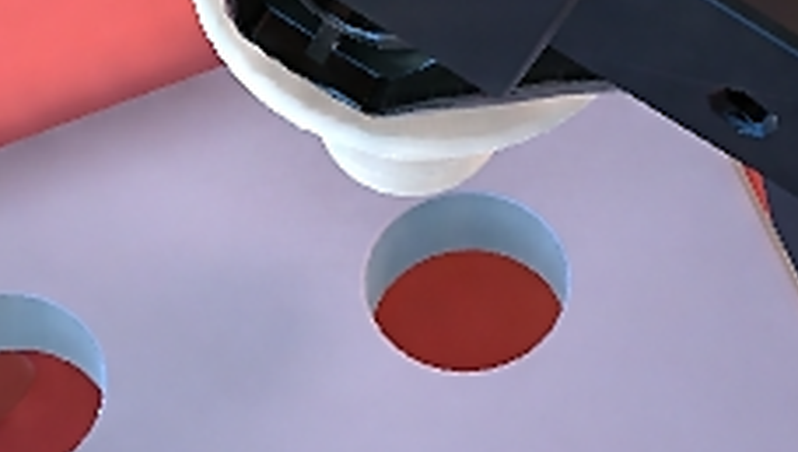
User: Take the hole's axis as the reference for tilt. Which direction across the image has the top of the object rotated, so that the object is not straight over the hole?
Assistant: Right
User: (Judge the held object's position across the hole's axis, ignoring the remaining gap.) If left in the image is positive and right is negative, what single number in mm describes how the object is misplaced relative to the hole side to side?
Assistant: +3.4 mm
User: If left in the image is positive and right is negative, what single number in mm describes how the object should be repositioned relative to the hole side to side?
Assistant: -3.4 mm
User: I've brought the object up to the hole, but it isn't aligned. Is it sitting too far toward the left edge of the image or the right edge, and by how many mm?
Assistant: The left edge, 3.4 mm
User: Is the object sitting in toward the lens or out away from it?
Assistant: out
